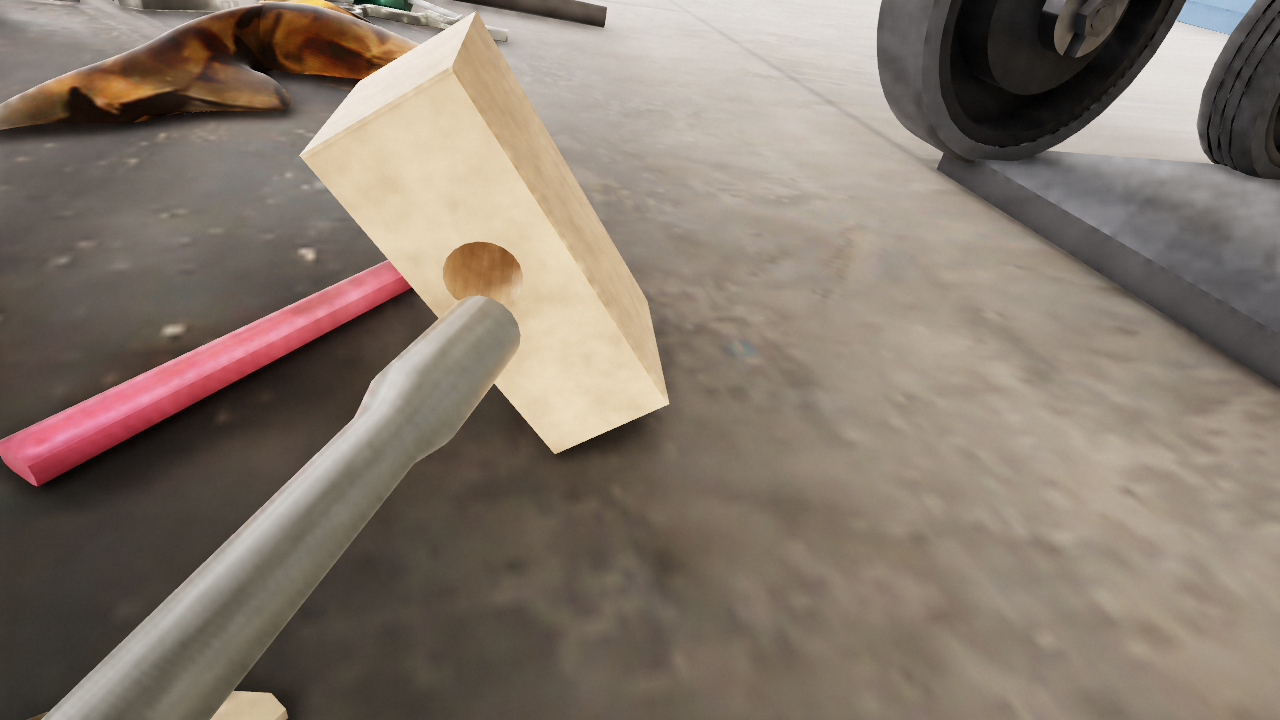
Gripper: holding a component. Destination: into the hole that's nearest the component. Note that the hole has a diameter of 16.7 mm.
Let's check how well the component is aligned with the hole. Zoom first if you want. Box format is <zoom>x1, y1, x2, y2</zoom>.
<zoom>220, 150, 720, 650</zoom>
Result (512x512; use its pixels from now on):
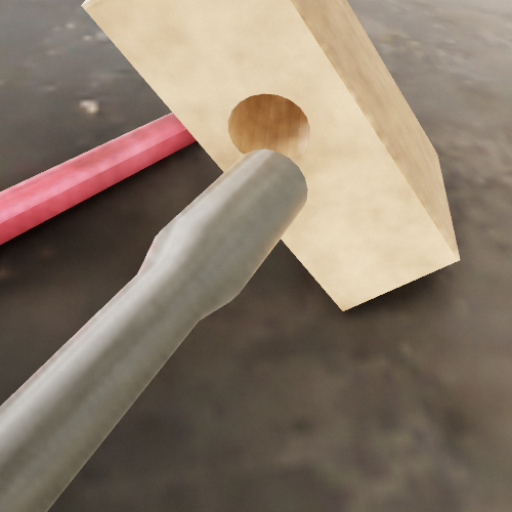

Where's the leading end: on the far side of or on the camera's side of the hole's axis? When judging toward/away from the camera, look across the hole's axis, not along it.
camera's side

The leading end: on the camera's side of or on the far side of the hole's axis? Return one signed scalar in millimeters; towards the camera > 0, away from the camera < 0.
2.2

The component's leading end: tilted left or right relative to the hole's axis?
right

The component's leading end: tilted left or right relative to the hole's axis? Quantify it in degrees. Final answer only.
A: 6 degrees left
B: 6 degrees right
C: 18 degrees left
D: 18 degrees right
D

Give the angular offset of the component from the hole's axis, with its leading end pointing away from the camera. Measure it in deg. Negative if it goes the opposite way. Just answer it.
6

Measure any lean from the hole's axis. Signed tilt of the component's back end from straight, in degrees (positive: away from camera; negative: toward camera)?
-6°

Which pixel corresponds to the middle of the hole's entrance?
[269, 130]

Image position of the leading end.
[269, 186]

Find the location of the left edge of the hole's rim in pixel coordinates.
[227, 123]

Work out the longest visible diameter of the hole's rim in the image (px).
82 px

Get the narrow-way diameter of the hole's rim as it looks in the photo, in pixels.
68 px

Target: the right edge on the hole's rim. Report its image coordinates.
[310, 136]

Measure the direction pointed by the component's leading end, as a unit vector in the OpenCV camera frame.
[0.17, -0.45, 0.88]

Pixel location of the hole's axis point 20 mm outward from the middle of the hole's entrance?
[261, 184]

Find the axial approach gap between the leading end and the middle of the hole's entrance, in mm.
23.2 mm

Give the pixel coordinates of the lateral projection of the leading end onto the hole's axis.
[259, 194]

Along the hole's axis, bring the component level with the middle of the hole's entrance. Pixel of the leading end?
[278, 122]
